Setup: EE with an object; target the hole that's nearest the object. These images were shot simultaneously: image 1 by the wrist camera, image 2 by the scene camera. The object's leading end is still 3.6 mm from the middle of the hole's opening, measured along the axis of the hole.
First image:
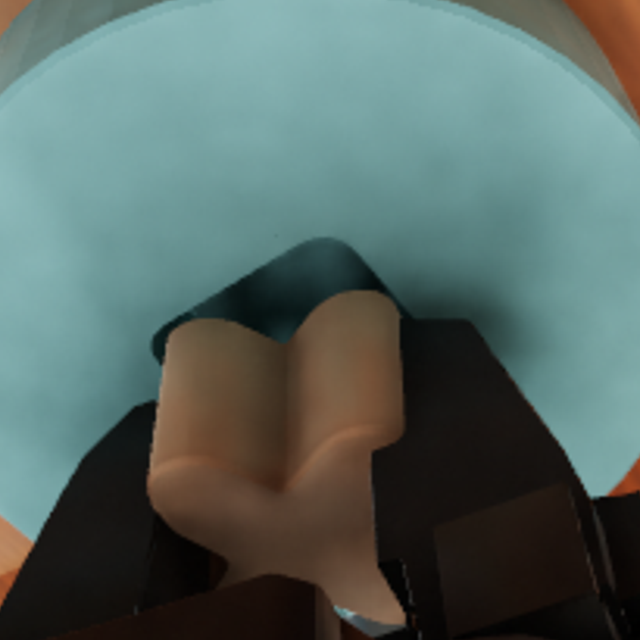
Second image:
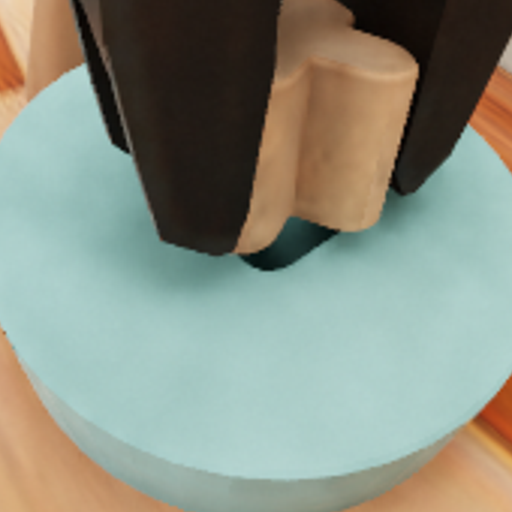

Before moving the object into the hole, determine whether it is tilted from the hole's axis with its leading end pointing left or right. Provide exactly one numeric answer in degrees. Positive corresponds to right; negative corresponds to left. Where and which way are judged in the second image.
3
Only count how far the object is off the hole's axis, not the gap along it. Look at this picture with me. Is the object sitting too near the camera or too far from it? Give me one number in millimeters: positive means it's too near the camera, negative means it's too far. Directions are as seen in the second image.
+2.8 mm
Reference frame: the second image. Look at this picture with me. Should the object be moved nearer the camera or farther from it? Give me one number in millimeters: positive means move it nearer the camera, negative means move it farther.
-2.8 mm
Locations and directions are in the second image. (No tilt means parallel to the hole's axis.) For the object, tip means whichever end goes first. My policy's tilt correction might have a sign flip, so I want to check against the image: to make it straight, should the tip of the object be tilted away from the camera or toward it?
The tip should be tilted away from the camera.
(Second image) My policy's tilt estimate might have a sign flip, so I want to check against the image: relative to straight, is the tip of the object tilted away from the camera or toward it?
The tip is tilted toward the camera.
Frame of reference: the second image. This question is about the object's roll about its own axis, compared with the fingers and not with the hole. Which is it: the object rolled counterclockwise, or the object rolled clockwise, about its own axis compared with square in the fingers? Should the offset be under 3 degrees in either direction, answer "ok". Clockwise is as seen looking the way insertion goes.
Clockwise
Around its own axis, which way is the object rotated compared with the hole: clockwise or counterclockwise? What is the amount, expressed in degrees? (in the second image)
23 degrees clockwise
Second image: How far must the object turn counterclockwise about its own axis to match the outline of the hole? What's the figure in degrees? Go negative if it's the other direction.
23
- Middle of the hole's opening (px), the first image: [303, 361]
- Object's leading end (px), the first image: [301, 400]
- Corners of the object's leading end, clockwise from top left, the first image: [157, 326], [392, 279], [436, 467], [222, 508]
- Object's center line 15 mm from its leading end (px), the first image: [303, 485]
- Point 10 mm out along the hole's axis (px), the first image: [307, 419]
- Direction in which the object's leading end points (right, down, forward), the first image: [-0.07, -0.43, 0.90]
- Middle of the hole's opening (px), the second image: [270, 183]
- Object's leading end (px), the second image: [273, 180]
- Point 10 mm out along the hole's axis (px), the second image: [279, 135]
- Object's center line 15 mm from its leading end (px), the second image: [283, 94]
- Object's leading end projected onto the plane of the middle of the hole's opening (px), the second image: [270, 196]
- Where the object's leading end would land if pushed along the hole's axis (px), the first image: [300, 380]
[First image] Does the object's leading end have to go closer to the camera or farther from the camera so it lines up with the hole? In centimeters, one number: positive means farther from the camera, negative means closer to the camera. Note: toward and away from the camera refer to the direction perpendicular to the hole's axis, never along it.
-0.28
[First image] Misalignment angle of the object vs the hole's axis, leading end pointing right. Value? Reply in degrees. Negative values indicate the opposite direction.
2
